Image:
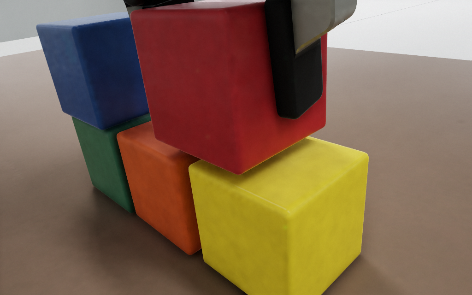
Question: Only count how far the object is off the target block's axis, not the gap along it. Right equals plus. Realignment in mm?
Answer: 14 mm

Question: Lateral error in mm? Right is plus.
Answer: -14 mm

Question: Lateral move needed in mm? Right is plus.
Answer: 14 mm

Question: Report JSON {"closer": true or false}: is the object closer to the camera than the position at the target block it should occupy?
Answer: {"closer": false}

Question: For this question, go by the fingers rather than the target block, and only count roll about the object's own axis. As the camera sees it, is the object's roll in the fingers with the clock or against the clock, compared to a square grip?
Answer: with the clock
